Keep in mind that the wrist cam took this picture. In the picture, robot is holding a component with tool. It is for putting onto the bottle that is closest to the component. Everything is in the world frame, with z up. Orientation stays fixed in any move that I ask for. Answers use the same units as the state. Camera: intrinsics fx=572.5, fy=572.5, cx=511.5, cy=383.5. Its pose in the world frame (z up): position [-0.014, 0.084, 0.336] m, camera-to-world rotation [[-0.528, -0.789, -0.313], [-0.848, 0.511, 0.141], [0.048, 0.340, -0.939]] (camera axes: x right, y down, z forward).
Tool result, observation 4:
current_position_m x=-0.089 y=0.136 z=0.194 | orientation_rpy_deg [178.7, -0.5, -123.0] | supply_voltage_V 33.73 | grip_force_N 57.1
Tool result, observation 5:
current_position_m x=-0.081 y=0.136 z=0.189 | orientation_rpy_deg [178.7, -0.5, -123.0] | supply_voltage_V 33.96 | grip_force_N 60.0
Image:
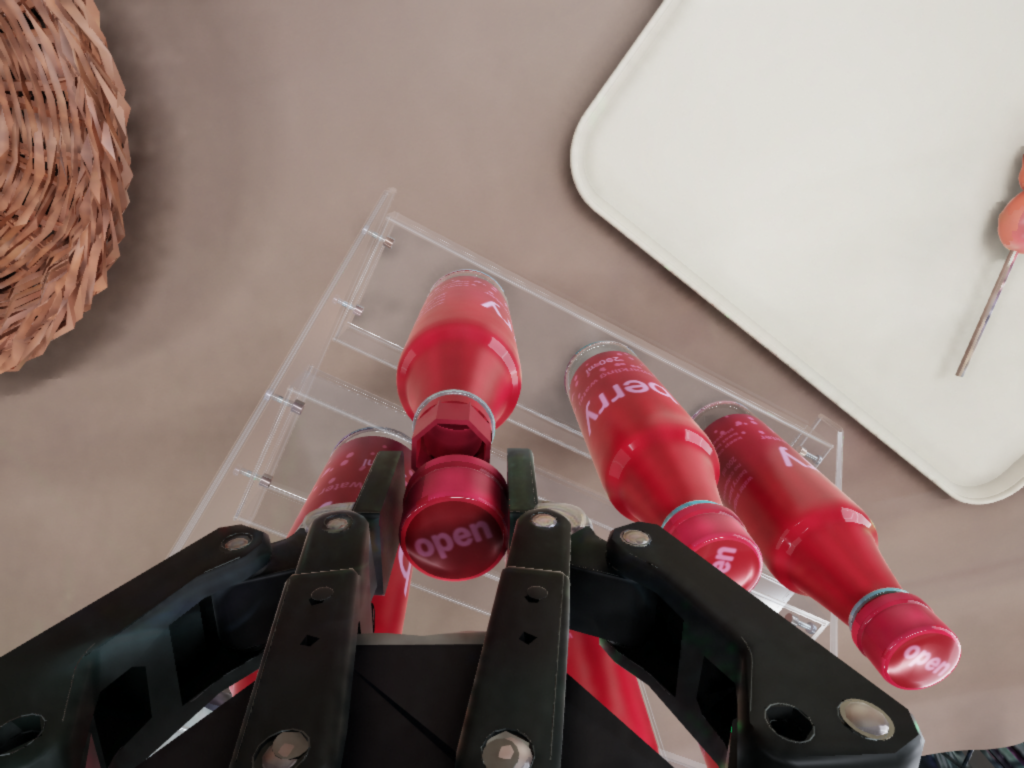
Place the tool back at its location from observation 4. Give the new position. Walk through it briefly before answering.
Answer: Now at x=-0.081 y=0.136 z=0.189
Move by x=-0.008 y=0.000 z=0.005
x: -0.081 - 0.008 = -0.089
y: 0.136 + 0.000 = 0.136
z: 0.189 + 0.005 = 0.194
Final answer: x=-0.089 y=0.136 z=0.194
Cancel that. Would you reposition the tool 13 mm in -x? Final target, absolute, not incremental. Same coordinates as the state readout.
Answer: x=-0.094 y=0.136 z=0.189
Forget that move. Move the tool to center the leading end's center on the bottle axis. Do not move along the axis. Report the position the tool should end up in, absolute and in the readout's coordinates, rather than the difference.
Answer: x=-0.072 y=0.133 z=0.189
